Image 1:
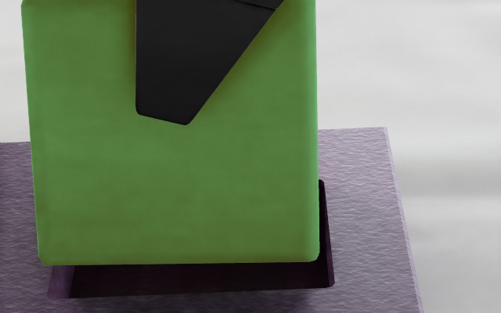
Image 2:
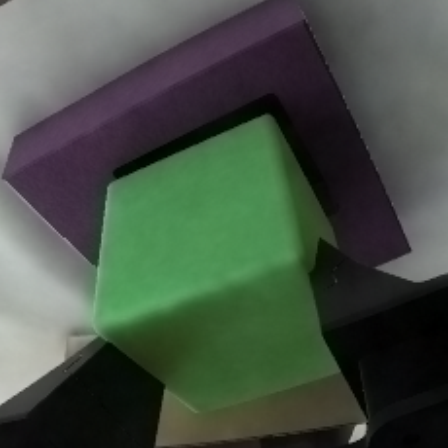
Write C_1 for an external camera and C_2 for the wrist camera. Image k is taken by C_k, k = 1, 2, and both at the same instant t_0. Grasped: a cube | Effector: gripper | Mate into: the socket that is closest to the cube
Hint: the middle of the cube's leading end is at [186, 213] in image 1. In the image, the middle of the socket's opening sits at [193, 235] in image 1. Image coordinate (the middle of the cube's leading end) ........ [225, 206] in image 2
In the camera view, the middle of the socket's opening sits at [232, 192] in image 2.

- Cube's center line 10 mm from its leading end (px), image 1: [185, 172]
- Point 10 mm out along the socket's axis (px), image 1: [191, 194]
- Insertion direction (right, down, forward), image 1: [0.04, 0.93, 0.36]
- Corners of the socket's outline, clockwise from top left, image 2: [109, 171], [274, 90], [341, 210], [199, 271]
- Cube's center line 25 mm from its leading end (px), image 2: [231, 260]
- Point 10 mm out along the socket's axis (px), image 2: [234, 212]
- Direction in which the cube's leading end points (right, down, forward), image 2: [-0.08, -0.64, 0.76]
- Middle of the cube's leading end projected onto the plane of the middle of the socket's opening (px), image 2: [224, 199]
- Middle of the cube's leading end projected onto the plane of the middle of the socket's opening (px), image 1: [187, 228]
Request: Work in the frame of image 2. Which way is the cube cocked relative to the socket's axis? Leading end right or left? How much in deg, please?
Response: 1.1° right
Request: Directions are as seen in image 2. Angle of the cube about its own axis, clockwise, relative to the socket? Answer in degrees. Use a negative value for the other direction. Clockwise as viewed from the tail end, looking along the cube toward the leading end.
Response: 1.8
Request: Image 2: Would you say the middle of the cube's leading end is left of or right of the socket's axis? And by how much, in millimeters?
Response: 2.9 mm left
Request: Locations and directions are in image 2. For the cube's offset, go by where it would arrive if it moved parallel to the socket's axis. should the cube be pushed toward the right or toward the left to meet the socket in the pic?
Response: toward the right
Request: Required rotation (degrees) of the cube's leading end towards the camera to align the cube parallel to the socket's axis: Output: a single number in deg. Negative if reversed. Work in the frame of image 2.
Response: 0.5
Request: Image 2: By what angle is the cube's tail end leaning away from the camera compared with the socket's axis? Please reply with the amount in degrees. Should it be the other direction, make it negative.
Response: -0.5
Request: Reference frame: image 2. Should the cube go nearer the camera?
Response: Yes
